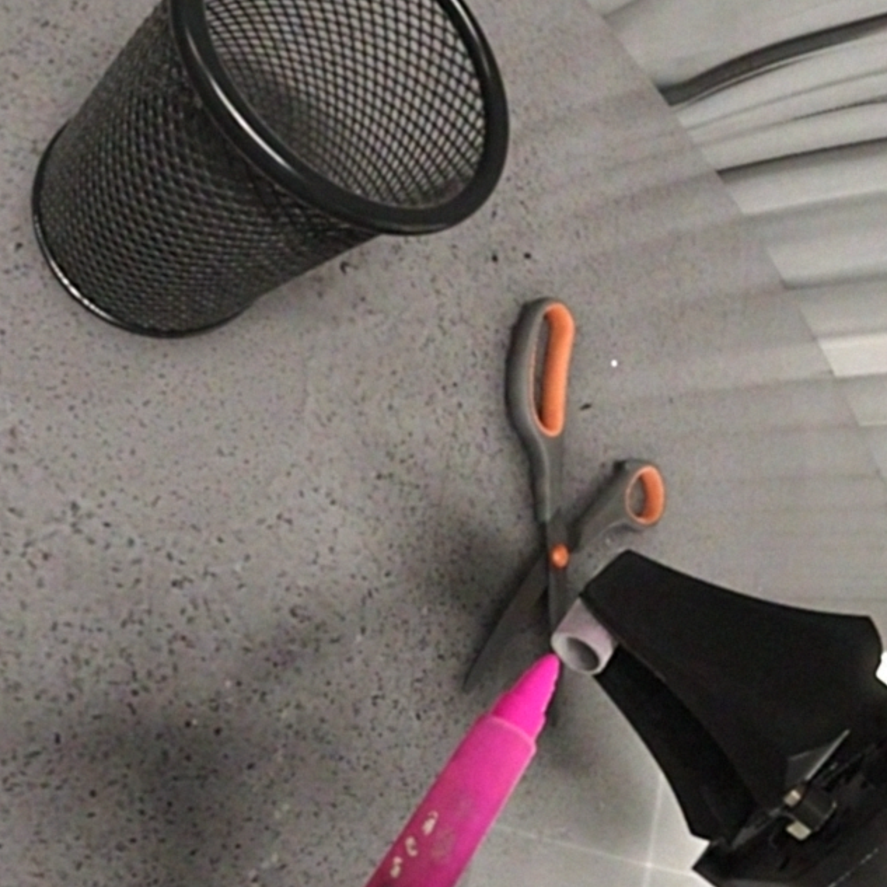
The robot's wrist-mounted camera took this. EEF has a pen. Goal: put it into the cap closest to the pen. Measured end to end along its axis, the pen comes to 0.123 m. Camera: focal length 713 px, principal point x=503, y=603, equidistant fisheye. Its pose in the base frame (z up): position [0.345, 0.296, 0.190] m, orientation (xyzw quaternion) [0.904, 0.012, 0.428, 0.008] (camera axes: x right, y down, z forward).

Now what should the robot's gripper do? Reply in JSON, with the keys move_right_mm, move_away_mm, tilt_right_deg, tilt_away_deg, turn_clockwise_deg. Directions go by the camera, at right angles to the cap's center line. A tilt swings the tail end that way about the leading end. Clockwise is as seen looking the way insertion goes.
{"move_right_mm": 4.6, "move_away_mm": 3.9, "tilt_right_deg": -2, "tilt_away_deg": 2, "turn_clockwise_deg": 0}
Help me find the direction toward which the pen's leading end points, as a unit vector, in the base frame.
[0.73, 0.69, -0.01]
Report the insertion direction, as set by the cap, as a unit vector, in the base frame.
[0.73, 0.68, 0.04]
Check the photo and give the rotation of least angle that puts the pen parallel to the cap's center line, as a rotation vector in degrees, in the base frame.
[2, -2, 0]
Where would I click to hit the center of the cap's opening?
x=577, y=653
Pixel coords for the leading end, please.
x=554, y=656
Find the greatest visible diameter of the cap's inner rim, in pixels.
49 px
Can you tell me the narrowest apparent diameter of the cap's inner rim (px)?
27 px
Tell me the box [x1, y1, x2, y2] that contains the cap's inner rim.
[556, 636, 600, 671]
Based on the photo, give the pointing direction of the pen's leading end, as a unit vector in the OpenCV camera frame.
[0.47, -0.68, 0.57]
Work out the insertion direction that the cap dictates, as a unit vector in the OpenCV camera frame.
[0.51, -0.67, 0.54]
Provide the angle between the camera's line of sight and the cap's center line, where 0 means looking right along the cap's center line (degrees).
57°
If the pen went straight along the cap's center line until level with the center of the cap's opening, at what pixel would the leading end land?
x=567, y=636
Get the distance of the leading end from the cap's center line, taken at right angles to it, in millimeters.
6 mm
